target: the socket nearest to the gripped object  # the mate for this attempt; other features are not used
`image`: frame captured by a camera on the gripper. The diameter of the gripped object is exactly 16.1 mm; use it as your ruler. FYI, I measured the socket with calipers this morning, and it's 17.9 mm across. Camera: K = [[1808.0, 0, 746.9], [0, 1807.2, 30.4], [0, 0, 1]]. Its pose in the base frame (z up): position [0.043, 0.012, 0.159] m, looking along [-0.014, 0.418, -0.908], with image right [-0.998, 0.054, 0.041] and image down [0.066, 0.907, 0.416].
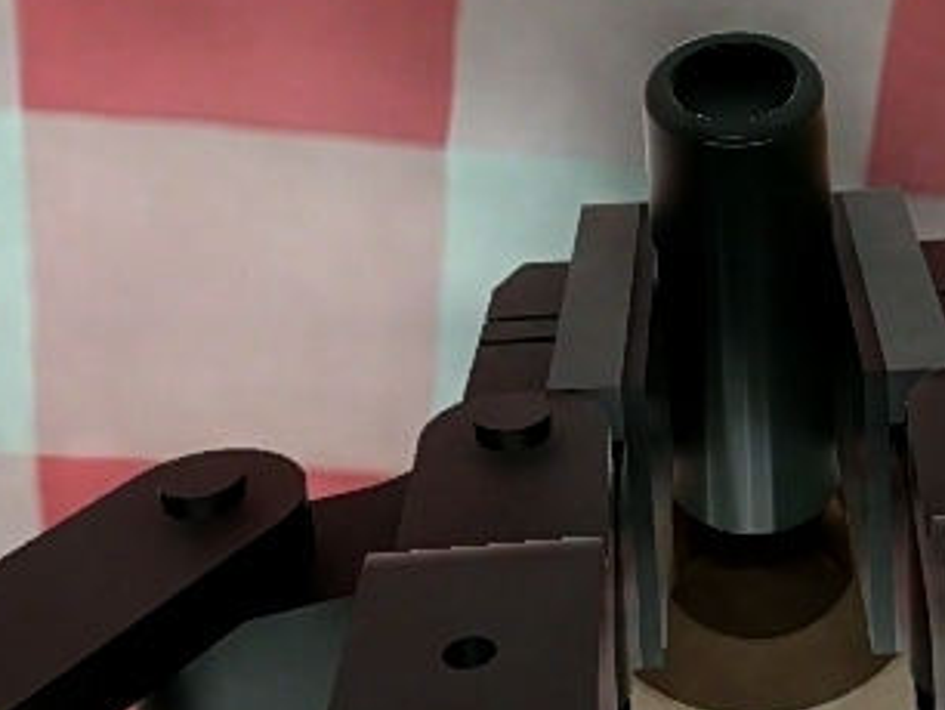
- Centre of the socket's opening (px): x=757, y=549
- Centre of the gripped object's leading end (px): x=755, y=464
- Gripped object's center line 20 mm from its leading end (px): x=746, y=304
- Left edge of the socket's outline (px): x=658, y=556
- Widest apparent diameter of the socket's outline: 199 px
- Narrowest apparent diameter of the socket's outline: 171 px
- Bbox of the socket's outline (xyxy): [658, 467, 856, 639]
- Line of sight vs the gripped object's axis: 41°
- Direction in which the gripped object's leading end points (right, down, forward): [0.04, 0.81, 0.59]

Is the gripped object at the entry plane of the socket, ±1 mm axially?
No
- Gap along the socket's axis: 6.4 mm
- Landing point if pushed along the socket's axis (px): x=757, y=505
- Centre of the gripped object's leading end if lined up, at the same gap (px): x=754, y=507

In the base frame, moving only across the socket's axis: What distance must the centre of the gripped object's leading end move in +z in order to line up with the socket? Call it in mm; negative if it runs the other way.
4.5

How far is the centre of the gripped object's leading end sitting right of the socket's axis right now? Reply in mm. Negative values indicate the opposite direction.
0.3

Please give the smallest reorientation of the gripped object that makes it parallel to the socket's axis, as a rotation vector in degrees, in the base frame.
[-4, 0, 0]

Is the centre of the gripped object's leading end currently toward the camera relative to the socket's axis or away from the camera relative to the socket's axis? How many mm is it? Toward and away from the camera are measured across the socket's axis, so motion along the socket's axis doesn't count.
4.6 mm away

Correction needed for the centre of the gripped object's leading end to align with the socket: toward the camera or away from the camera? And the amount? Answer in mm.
4.6 mm toward

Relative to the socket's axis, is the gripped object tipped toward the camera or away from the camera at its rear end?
Away

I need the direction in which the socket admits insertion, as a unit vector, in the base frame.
[0.00, 0.96, -0.27]
